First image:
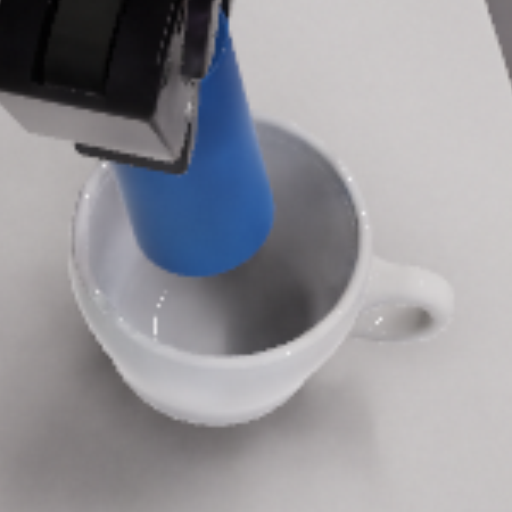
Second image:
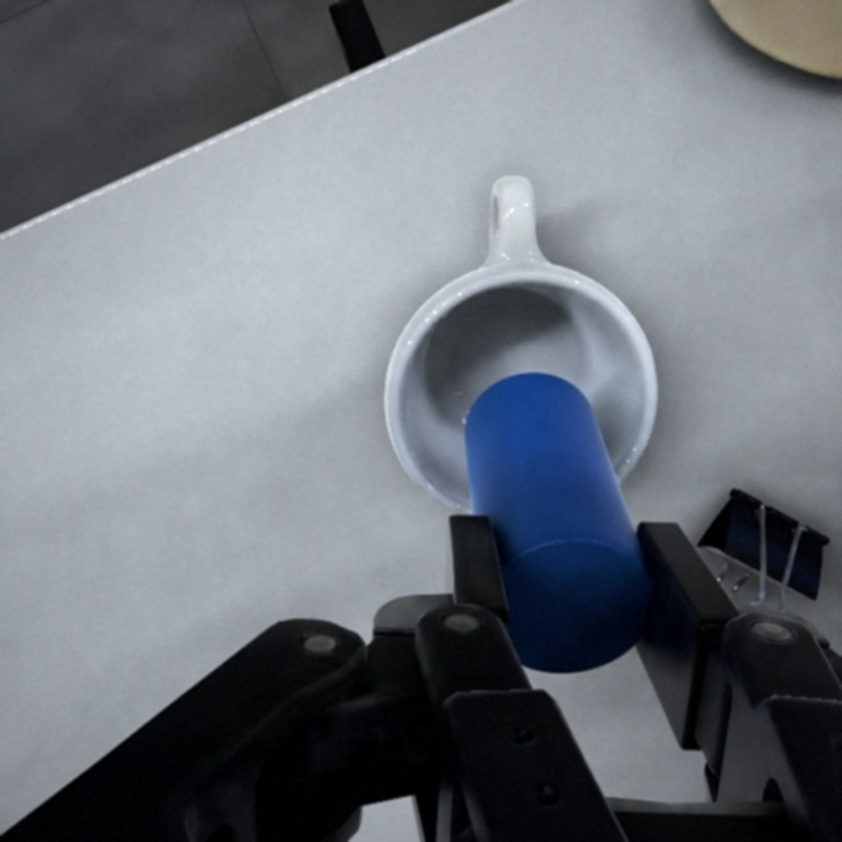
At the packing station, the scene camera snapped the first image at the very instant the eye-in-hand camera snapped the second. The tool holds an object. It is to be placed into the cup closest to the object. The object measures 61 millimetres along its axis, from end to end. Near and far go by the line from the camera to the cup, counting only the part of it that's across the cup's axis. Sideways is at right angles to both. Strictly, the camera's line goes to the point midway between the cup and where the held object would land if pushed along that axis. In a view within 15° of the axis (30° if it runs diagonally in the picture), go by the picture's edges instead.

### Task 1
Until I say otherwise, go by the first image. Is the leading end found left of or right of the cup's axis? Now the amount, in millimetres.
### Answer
3.8 mm left
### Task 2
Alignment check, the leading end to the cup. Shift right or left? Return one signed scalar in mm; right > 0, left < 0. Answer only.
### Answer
3.8
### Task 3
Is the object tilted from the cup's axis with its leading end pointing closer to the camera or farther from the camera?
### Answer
closer
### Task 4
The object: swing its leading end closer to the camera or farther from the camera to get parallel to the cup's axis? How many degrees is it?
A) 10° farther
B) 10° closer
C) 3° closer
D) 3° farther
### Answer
D
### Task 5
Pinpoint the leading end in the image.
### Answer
(203, 217)
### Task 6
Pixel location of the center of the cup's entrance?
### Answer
(221, 233)
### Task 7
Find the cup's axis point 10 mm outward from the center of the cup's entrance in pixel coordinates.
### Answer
(223, 208)
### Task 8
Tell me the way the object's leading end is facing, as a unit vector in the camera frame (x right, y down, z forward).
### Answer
[0.11, 0.56, 0.82]
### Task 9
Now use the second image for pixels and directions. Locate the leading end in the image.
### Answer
(529, 430)
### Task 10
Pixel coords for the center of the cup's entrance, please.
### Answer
(524, 406)
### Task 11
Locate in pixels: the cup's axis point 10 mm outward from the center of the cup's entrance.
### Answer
(531, 419)
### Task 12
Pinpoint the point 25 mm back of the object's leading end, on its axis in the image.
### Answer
(543, 492)
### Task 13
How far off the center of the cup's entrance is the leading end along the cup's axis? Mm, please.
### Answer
5.9 mm
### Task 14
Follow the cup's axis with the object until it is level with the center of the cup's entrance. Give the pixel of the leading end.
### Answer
(525, 422)
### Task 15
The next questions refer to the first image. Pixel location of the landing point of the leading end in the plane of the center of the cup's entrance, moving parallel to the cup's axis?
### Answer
(202, 231)
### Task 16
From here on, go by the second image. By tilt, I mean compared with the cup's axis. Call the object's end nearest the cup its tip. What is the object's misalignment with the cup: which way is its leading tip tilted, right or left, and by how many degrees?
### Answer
Right, 7 degrees
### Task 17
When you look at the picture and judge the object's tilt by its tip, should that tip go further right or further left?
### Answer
The tip should go further left.
